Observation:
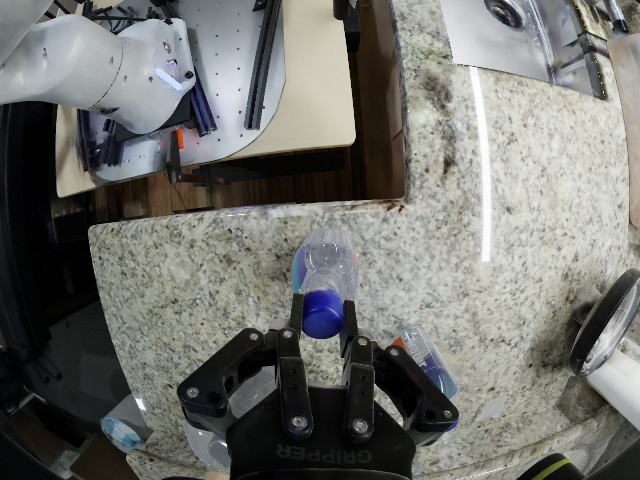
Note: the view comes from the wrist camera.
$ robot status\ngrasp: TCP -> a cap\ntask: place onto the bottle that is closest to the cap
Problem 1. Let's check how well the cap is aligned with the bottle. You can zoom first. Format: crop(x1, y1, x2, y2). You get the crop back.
crop(270, 240, 370, 340)
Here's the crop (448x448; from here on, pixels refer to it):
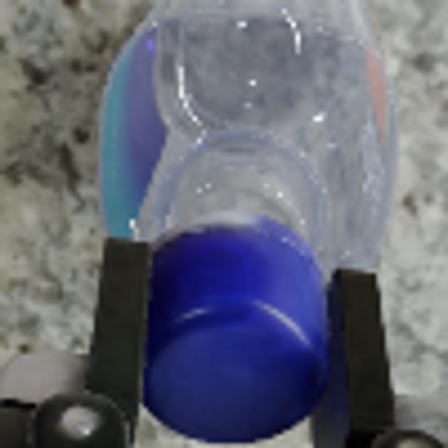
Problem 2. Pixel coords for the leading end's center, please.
[230, 287]
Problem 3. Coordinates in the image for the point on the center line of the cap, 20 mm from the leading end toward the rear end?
[230, 369]
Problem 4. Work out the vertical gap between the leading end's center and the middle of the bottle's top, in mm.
13 mm
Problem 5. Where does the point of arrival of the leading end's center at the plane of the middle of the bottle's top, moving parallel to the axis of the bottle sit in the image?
[233, 260]
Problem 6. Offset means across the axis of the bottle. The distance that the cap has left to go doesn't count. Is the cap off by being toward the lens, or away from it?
Away from the lens, 2 mm.
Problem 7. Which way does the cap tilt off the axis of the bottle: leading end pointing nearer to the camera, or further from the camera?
nearer
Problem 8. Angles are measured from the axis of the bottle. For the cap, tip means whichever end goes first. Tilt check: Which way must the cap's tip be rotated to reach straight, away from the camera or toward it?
The tip must be rotated 14.9° away from the camera.
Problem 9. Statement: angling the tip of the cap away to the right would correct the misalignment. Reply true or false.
true
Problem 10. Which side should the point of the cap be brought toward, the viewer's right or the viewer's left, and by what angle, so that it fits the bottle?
The viewer's right, 4.8°
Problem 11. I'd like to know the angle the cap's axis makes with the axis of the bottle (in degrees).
15.7°
